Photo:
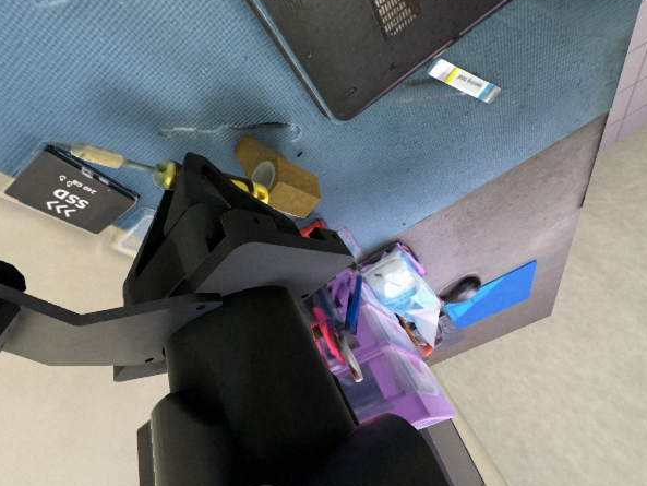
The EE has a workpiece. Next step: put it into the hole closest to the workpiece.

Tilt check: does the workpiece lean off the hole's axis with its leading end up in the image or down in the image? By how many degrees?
up, 4°
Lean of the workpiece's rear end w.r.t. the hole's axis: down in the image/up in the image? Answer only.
down
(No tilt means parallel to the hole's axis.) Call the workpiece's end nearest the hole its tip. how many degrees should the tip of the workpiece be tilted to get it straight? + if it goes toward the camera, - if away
+6°
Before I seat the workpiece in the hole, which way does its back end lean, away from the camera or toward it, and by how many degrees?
Toward the camera, by 6 degrees.
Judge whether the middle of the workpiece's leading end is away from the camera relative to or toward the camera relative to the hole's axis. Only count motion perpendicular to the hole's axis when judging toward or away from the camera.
toward
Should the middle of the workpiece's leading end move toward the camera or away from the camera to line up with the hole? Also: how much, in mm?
away, 16.9 mm
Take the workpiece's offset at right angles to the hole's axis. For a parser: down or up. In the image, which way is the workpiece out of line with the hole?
down
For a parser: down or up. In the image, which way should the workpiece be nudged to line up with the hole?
up
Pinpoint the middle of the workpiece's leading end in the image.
(263, 199)
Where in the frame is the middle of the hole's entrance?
(262, 178)
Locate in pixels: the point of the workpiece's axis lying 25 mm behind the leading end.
(238, 193)
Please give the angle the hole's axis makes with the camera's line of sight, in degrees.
56°
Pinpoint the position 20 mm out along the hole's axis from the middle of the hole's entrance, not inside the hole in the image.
(243, 170)
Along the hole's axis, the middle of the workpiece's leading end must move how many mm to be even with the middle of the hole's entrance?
2.8 mm
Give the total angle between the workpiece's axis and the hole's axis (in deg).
8°
